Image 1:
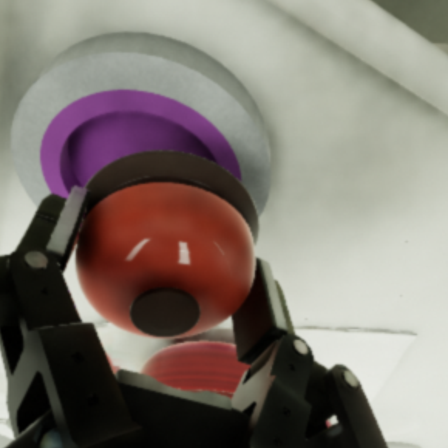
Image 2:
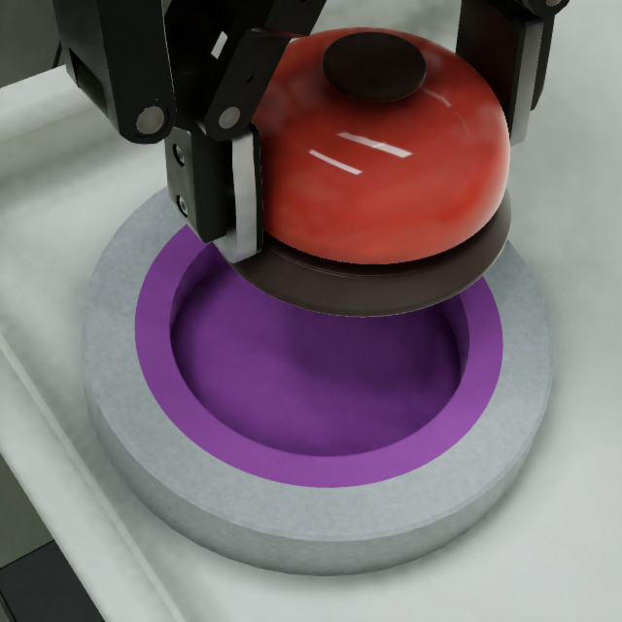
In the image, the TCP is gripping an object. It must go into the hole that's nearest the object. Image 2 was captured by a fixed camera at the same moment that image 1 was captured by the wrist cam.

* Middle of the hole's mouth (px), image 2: (320, 327)
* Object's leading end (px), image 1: (167, 229)
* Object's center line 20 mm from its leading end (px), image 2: (364, 145)
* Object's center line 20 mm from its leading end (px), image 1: (165, 264)
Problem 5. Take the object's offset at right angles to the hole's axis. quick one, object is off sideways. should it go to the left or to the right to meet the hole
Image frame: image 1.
to the left
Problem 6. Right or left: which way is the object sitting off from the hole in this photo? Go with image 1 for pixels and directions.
right
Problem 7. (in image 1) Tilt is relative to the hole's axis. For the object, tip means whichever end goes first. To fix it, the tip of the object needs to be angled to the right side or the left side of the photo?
It needs to be angled to the right side.
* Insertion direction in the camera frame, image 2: [-0.10, 0.57, 0.81]
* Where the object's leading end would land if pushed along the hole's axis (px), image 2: (344, 280)
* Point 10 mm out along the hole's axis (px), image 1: (137, 200)
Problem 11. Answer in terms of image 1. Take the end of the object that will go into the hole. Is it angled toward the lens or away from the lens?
Away from the lens
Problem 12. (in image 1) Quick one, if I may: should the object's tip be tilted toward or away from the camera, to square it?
Toward
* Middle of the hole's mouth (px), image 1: (141, 186)
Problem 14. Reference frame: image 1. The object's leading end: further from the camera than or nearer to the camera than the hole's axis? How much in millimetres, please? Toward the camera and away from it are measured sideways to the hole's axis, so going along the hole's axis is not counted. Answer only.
6 mm nearer
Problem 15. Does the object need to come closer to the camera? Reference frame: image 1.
No.
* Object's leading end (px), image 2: (358, 209)
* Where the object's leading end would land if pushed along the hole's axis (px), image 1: (175, 183)
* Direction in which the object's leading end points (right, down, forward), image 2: [-0.04, 0.68, 0.74]
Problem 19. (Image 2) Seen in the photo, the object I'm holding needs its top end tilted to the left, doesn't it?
No
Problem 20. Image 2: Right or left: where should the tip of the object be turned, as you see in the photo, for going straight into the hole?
left
